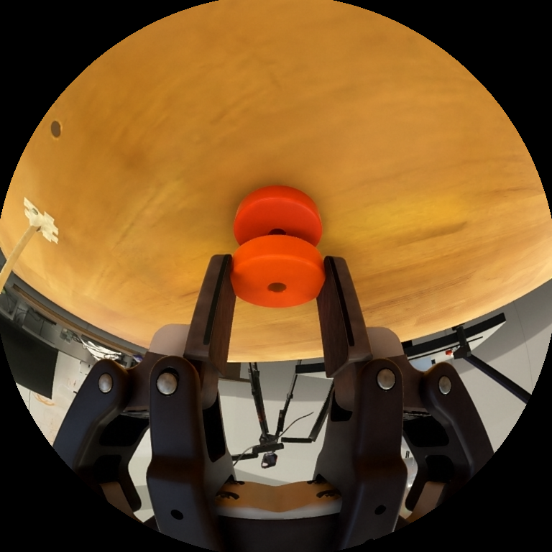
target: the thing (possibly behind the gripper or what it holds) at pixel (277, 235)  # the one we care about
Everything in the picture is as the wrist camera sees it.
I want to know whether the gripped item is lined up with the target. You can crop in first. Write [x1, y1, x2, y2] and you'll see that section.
[160, 140, 330, 310]
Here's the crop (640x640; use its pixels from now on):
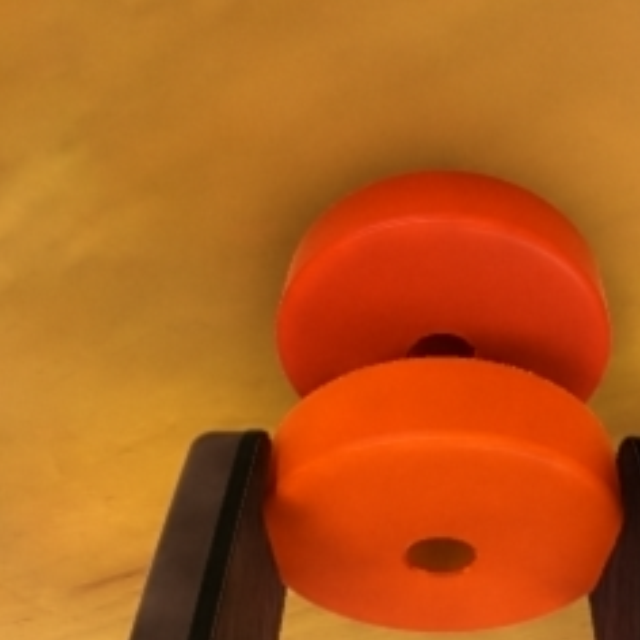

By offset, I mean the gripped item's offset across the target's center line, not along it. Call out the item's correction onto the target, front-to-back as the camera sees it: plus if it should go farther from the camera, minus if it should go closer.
-6.7 mm

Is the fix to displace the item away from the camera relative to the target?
No

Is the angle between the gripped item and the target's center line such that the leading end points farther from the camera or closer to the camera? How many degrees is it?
0 deg

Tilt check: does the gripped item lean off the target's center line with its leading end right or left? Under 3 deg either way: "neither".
neither
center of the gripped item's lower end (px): (441, 478)
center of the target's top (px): (442, 359)
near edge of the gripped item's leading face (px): (445, 351)
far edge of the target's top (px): (439, 463)
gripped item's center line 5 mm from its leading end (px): (441, 518)
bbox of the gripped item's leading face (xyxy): [268, 352, 614, 565]
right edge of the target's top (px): (611, 367)
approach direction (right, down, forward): [0.03, -0.83, 0.55]
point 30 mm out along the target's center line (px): (434, 614)
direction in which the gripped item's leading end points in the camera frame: [0.01, -0.83, 0.56]
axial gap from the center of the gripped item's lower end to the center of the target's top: 11.0 mm
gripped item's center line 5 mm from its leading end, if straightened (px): (440, 518)
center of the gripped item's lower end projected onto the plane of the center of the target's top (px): (443, 401)
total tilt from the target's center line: 1 deg
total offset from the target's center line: 6.8 mm
